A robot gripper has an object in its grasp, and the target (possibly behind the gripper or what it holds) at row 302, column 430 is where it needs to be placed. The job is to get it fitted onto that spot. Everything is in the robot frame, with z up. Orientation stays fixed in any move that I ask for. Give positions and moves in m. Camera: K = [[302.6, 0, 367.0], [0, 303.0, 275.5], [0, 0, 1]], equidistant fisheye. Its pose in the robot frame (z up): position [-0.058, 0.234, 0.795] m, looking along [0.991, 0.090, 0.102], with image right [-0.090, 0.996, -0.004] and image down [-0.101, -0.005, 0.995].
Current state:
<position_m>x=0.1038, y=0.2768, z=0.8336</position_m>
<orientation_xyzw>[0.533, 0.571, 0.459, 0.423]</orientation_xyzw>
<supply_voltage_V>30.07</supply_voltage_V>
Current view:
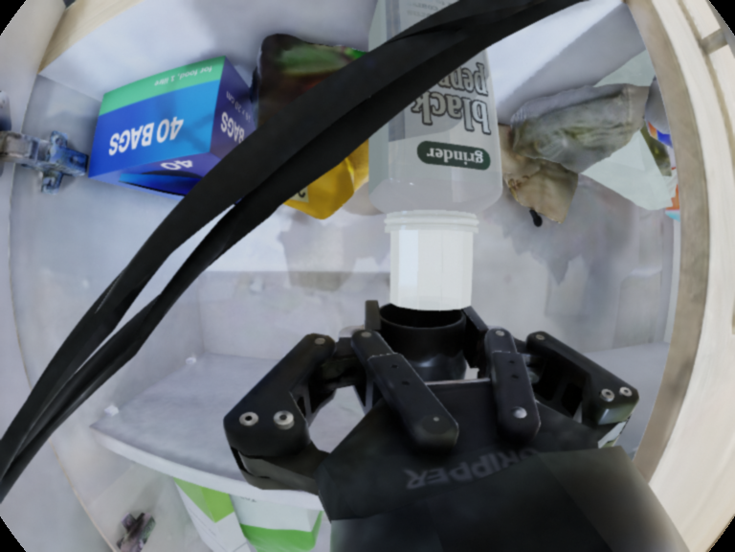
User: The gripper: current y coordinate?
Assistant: 0.2768 m
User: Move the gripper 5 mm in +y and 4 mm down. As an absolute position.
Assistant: x=0.1038, y=0.2818, z=0.8296
